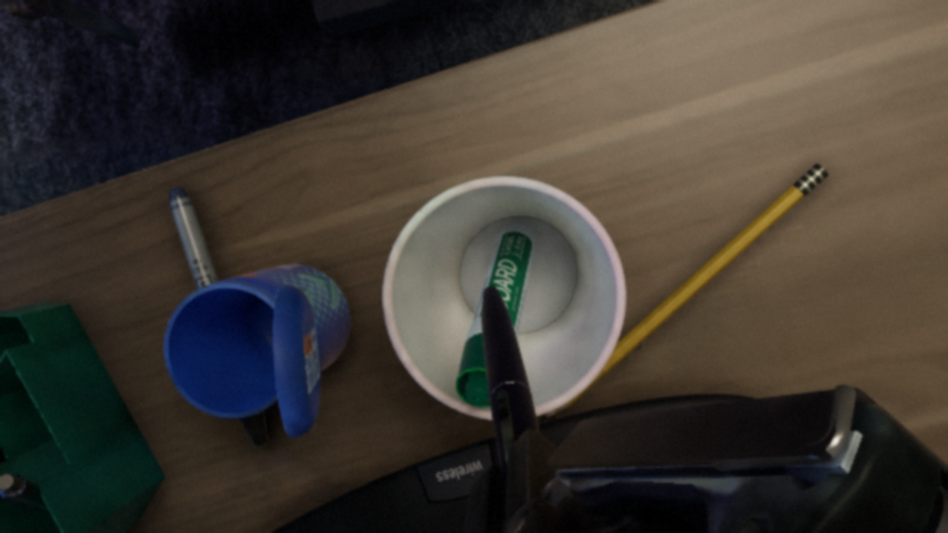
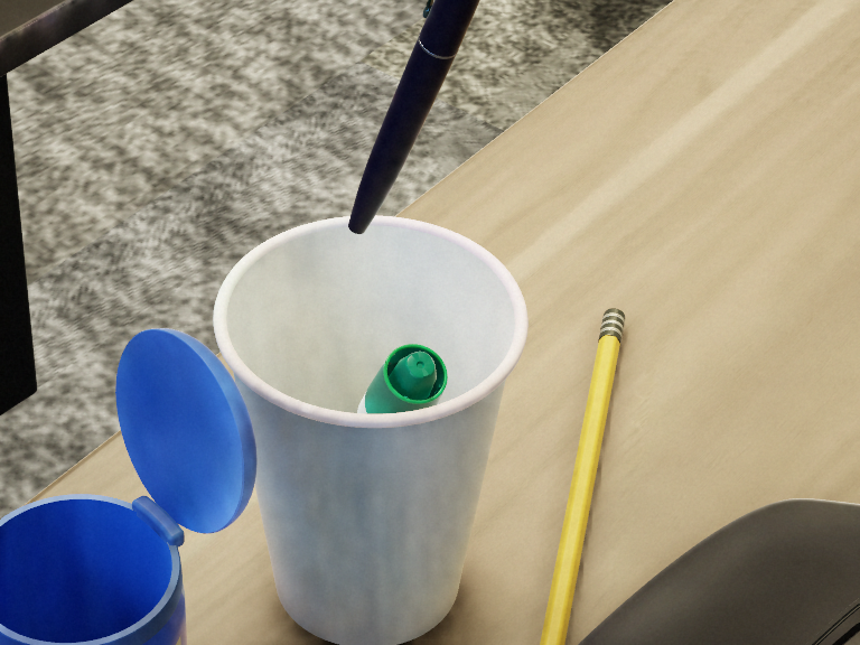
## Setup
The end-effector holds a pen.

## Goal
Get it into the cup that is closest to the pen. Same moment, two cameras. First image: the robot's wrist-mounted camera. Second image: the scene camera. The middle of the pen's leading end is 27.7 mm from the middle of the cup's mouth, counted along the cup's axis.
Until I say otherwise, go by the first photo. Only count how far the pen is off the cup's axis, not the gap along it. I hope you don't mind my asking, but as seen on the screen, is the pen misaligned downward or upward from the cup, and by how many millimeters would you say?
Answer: Upward, 5.9 mm
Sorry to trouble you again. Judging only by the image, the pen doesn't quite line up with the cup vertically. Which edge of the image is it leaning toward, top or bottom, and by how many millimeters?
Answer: Top, 5.9 mm
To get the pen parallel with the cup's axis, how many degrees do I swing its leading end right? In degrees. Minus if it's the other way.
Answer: 9
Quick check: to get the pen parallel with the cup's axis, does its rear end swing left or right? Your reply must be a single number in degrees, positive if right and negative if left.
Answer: -9
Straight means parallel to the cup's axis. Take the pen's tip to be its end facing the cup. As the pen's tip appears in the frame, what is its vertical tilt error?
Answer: Tip tilted up
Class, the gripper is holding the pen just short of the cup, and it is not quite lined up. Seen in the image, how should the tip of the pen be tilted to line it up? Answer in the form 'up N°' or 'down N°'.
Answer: down 15°
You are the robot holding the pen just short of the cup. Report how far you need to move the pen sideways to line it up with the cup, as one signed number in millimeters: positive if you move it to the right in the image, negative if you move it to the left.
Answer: +1.7 mm
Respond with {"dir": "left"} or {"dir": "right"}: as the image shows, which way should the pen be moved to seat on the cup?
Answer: {"dir": "right"}
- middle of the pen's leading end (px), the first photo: (491, 293)
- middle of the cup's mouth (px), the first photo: (502, 300)
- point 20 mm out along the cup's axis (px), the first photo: (497, 307)
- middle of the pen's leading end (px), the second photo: (356, 227)
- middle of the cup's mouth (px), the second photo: (372, 312)
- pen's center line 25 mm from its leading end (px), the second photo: (384, 165)
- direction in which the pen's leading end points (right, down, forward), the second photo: [-0.31, 0.63, 0.71]
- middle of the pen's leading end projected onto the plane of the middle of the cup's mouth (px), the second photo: (355, 303)
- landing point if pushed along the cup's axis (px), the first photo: (497, 284)
